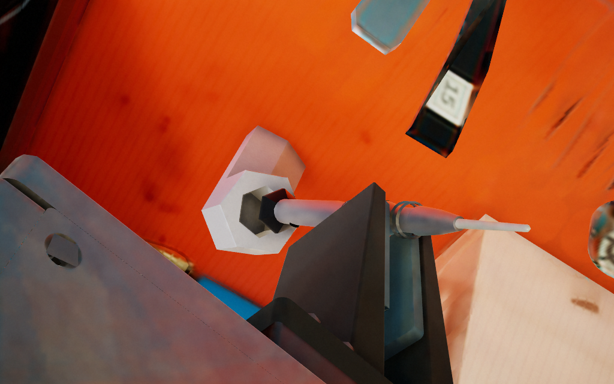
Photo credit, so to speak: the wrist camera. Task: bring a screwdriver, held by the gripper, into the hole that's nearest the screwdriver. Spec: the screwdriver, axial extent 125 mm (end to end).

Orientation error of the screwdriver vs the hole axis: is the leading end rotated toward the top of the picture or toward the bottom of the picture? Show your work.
Leading end at (277,210)
50 mm back along its center line: (344,215)
If it were straight, that would be at (338,196)
The difference has a component of 20.0 px toward the bottom of the picture
At about 3.6 px/mm, that's 20.0 / 3.6 = 5.6 mm
Its tail end leans asin(5.6 / 50) = 6° that way, so its leading end points toward the top of the picture
=> Up
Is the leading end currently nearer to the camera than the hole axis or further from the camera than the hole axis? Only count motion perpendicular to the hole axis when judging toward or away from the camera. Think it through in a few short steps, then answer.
Leading end at (277,210), hole at (262,211)
Gap along the axis ≈ 2.5 mm
Pushed straight in, it lands at (275,211)
Its miss has a component of 12.1 px further from the camera
Scale that way ≈ 2.75 px/mm
Offset = 12.1 / 2.75 = 4.4 mm
=> Further
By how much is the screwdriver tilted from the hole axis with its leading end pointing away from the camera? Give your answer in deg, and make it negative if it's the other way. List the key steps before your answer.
Leading end at (277,210)
50 mm back along its center line: (344,215)
If it were straight, that would be at (338,196)
The difference has a component of 2.1 px further from the camera
At about 3.26 px/mm, that's 2.1 / 3.26 = 0.6 mm
Its tail end leans asin(0.6 / 50) = 1° that way, so its leading end points nearer to the camera
=> -1
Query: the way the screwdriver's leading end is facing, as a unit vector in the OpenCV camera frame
[-0.41, 0.00, 0.91]
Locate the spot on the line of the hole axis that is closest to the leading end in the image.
(265,210)
